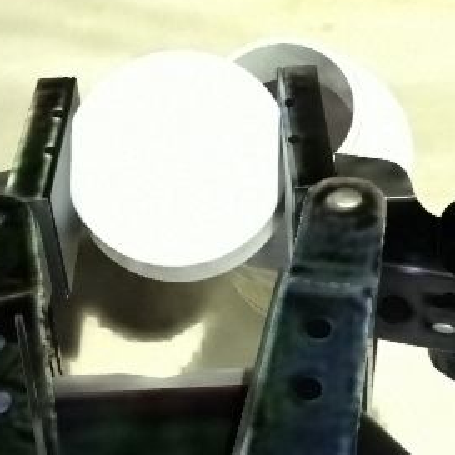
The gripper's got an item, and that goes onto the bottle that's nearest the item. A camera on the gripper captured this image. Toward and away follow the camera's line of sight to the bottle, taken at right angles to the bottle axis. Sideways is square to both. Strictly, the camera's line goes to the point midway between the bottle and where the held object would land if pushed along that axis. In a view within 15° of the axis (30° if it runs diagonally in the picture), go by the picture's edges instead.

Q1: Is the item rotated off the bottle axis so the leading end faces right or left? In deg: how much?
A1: Left, 6.4°
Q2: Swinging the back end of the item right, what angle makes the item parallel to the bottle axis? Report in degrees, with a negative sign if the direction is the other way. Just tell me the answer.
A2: -6.4
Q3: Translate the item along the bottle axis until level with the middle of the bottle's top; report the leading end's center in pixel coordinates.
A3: [205, 211]
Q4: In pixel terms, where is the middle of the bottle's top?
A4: [278, 108]
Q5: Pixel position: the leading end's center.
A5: [181, 173]
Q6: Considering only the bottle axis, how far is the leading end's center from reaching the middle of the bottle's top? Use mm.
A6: 22 mm
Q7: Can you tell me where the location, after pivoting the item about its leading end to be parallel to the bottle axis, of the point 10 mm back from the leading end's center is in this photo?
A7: [169, 152]
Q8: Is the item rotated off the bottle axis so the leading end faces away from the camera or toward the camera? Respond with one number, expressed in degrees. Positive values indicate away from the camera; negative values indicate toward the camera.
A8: 6.1
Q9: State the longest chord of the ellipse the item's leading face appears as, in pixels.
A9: 220 px
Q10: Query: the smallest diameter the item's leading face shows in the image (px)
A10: 207 px
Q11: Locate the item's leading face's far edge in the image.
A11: [144, 80]
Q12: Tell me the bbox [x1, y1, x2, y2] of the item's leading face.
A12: [72, 73, 290, 281]
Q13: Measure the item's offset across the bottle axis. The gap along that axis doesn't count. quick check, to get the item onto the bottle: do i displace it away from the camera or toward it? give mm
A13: away from the camera, 15 mm
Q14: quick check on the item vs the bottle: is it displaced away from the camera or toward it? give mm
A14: toward the camera, 15 mm
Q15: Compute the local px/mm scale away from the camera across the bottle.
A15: 4.3
